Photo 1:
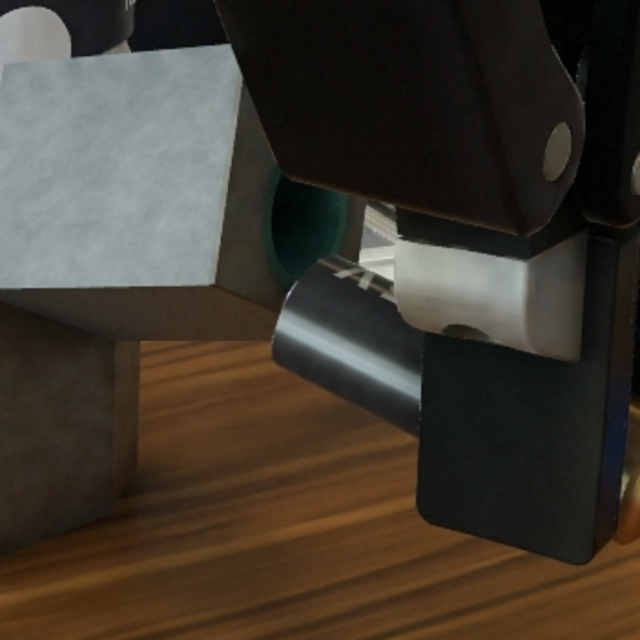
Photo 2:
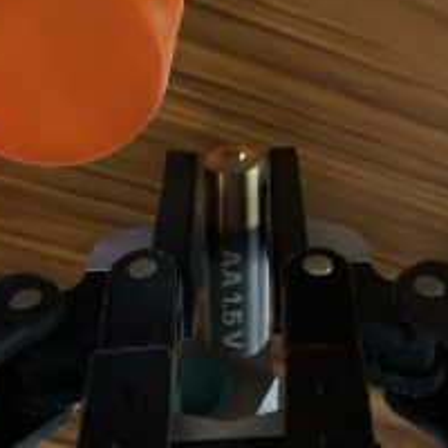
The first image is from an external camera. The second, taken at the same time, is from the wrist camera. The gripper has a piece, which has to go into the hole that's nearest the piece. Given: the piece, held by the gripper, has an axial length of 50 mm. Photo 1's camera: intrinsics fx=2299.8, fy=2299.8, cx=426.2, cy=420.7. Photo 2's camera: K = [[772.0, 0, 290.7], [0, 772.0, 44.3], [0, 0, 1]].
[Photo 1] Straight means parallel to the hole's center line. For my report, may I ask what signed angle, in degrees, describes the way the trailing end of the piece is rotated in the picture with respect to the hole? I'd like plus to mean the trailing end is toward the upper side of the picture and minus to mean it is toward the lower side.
-23°

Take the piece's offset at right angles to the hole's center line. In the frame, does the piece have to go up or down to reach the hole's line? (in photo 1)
It has to go up in the frame.

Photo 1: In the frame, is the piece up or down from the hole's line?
It's down from the line in the frame.

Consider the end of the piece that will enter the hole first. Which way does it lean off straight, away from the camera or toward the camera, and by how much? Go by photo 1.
Toward the camera, 6°

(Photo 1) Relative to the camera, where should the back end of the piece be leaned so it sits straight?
Toward the camera

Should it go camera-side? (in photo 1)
No.
